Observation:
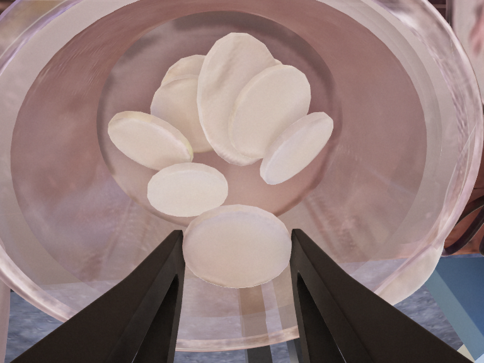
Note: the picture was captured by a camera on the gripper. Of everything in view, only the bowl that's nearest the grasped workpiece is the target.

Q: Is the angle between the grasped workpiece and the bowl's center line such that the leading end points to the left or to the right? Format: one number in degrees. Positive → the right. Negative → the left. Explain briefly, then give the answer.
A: Leading end at (237,244)
10 mm back along its center line: (238,266)
If it were straight, that would be at (240,266)
The difference has a component of 1.6 px to the left
At about 2.92 px/mm, that's 1.6 / 2.92 = 0.5 mm
Its rear end leans asin(0.5 / 10) = 3° that way, so its leading end points to the right
=> 3
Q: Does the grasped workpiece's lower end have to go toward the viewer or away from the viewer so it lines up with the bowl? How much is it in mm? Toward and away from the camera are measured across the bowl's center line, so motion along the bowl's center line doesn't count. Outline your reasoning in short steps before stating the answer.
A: Leading end at (237,244), bowl at (234,237)
Gap along the axis ≈ 2.4 mm
Pushed straight in, it lands at (236,239)
Its miss has a component of 2.7 px away from the viewer
Scale that way ≈ 1.83 px/mm
Offset = 2.7 / 1.83 = 1.5 mm
=> 1.5 mm toward
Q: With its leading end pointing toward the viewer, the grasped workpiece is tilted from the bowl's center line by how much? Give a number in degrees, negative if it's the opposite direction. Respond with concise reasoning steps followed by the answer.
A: If it were straight, the grasped workpiece would be seen about 49° from end-on
It's seen about 49° from end-on
Its rear end leans 49 - 49 = 0°
=> 0
